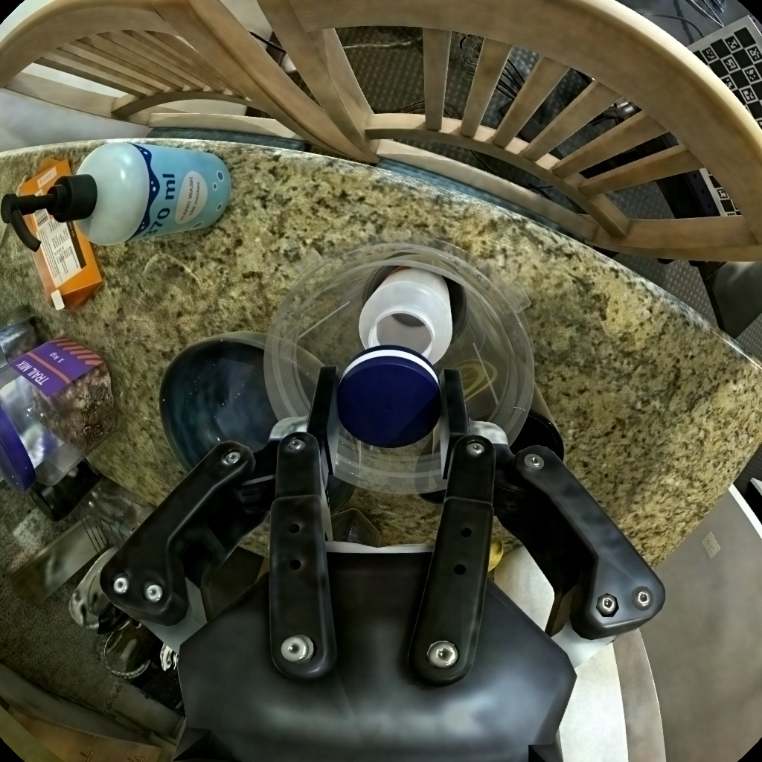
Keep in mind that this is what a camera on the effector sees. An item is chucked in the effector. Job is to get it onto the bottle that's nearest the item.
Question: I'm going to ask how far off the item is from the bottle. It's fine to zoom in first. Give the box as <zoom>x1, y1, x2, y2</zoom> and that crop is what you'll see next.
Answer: <zoom>280, 260, 490, 470</zoom>
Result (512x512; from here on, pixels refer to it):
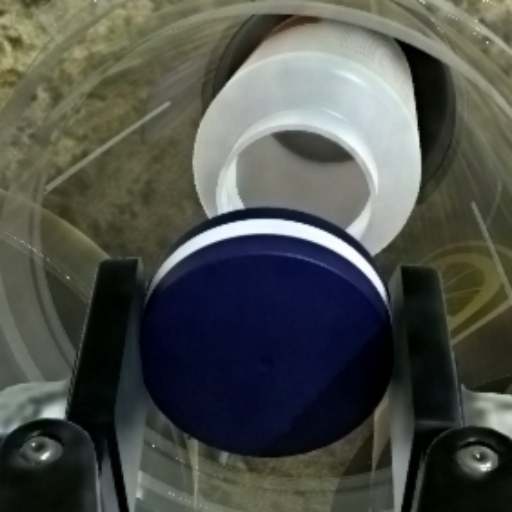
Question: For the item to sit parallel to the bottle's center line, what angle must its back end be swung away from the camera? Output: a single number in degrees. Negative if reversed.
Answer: -4
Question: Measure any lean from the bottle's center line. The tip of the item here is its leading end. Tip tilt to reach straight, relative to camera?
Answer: 4° away from the camera.
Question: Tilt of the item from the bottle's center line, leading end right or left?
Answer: left
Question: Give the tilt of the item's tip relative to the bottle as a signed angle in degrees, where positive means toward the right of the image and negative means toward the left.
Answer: -7°
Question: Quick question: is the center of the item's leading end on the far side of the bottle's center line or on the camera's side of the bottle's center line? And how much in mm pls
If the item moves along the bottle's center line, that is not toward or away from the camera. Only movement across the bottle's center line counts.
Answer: 7.4 mm to the far side
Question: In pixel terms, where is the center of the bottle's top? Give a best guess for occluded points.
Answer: (295, 202)
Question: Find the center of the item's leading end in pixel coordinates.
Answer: (267, 315)
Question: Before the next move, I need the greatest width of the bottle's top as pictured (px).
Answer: 161
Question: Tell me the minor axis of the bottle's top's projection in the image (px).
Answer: 149
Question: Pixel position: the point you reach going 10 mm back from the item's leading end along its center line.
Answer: (265, 351)
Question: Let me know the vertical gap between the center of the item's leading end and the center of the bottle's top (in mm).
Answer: 34.4
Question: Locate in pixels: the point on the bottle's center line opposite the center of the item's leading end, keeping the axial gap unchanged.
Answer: (273, 275)
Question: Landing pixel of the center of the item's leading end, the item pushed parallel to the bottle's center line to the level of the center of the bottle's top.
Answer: (290, 236)
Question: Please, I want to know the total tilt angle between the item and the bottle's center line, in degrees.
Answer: 8
